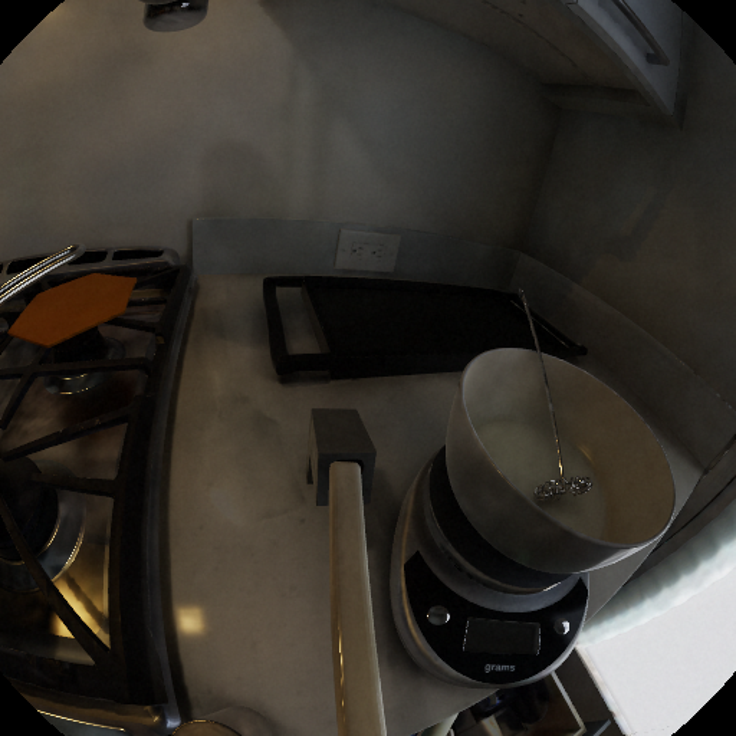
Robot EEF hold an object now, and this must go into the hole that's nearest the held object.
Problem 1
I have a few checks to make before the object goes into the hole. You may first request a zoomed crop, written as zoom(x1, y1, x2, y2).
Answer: zoom(250, 430, 400, 580)
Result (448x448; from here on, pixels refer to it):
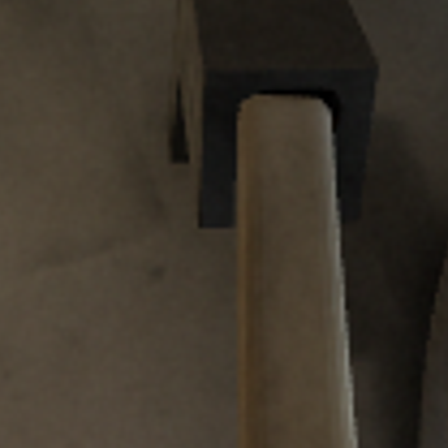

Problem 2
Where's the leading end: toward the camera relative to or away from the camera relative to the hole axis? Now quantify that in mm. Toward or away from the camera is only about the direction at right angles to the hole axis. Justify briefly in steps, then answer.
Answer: Leading end at [283, 103], hole at [295, 113]
Gap along the axis ≈ 4.8 mm
Pushed straight in, it lands at [279, 87]
Its miss has a component of 29.1 px toward the camera
Scale that way ≈ 4.86 px/mm
Offset = 29.1 / 4.86 = 6.0 mm
Answer: Toward, 6.0 mm

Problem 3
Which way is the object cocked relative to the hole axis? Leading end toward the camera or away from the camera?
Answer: Toward

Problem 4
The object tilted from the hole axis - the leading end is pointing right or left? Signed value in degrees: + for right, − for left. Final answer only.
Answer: 11
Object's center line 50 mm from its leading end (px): [295, 387]
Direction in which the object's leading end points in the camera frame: [-0.07, -0.57, 0.82]
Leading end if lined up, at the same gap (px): [300, 129]
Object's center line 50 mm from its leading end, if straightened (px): [349, 317]
